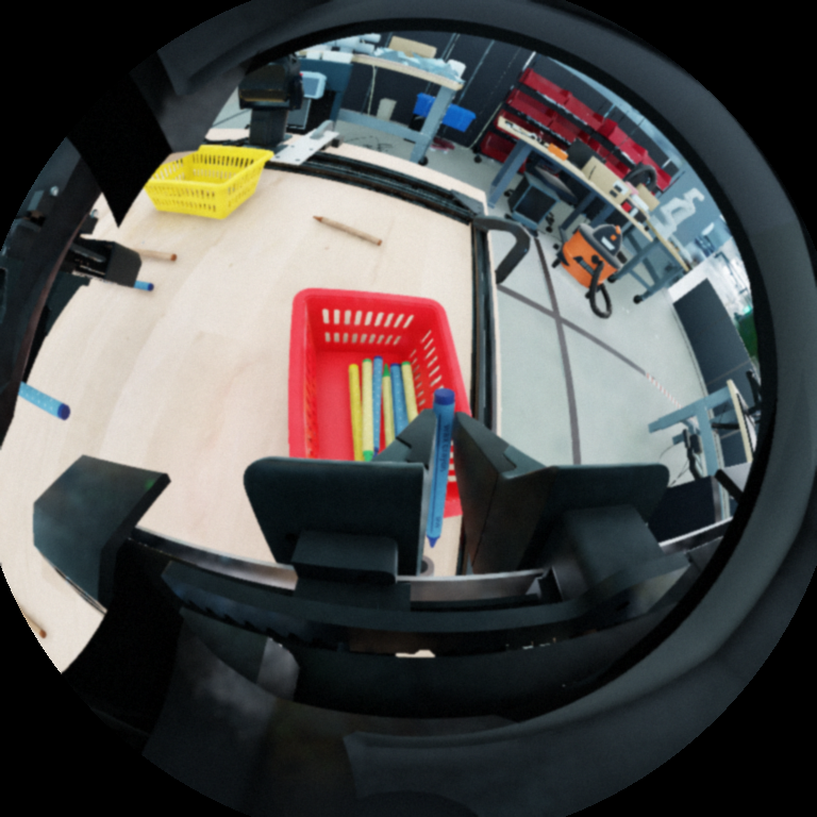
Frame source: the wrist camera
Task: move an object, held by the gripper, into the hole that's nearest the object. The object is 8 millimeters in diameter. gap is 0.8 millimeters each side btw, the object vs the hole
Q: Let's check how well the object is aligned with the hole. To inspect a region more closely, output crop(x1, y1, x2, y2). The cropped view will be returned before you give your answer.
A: crop(370, 490, 480, 600)
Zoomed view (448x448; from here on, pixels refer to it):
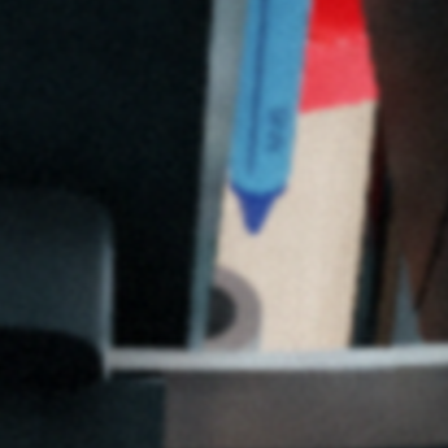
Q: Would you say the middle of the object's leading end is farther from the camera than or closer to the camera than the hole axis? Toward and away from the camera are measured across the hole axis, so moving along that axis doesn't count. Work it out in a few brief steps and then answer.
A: Leading end at [253, 229], hole at [201, 311]
Gap along the axis ≈ 10.1 mm
Pushed straight in, it lands at [249, 272]
Its miss has a component of 40.5 px farther from the camera
Scale that way ≈ 5.82 px/mm
Offset = 40.5 / 5.82 = 7.0 mm
So: farther
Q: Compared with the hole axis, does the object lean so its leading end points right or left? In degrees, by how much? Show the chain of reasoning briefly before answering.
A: Leading end at [253, 229]
30 mm back along its center line: [267, 85]
If it were straight, that would be at [263, 74]
The difference has a component of 3.4 px right
At about 8.64 px/mm, that's 3.4 / 8.64 = 0.4 mm
Its tail end leans asin(0.4 / 30) = 1° that way, so its leading end points left
So: left, 1 degree
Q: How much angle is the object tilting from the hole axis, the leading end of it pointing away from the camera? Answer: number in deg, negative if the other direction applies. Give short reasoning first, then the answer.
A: Leading end at [253, 229]
30 mm back along its center line: [267, 85]
If it were straight, that would be at [263, 74]
The difference has a component of 10.2 px closer to the camera
At about 6.06 px/mm, that's 10.2 / 6.06 = 1.7 mm
Its tail end leans asin(1.7 / 30) = 3° that way, so its leading end points farther from the camera
So: +3
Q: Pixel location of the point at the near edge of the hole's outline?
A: [199, 340]
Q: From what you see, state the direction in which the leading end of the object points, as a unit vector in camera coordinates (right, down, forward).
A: [0.00, 0.87, 0.49]
